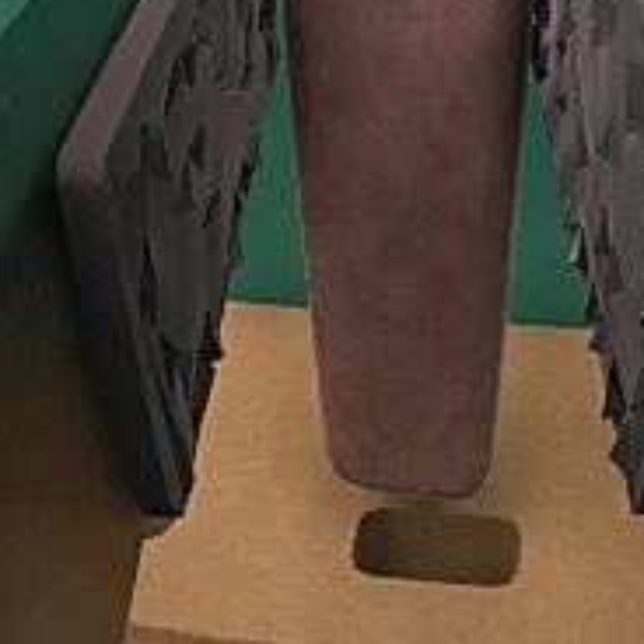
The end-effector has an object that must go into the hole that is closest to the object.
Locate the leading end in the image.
x=412, y=473
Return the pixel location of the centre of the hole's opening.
x=437, y=546
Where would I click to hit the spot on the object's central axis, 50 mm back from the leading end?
x=412, y=57
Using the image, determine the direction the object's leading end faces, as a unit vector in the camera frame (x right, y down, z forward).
[-0.02, 0.89, 0.46]
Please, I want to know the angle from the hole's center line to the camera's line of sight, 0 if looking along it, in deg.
39°
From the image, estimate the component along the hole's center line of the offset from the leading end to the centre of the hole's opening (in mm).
9.6 mm
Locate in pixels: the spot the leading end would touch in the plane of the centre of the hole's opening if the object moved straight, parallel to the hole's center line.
x=413, y=527
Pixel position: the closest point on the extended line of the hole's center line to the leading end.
x=437, y=493
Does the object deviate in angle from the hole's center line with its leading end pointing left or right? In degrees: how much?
0°
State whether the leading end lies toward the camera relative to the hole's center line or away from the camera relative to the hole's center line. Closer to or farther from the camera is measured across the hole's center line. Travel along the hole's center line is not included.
Away
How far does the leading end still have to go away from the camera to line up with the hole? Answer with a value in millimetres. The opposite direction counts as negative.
-3.0
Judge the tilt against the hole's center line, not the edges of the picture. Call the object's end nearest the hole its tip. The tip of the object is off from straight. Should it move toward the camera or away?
away
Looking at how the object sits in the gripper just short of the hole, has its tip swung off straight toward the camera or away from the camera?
Its tip has swung 2° toward the camera.
